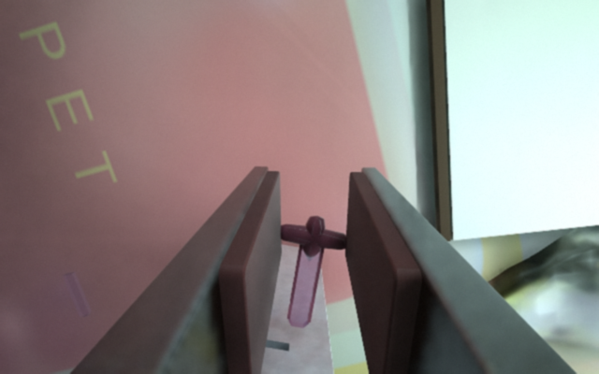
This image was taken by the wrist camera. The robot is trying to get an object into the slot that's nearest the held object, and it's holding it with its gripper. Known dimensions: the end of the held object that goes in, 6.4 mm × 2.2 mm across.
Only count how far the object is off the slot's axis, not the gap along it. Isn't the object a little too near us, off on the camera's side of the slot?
No
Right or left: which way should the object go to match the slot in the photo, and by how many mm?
Left, 5 mm
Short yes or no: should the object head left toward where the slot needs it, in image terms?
Yes
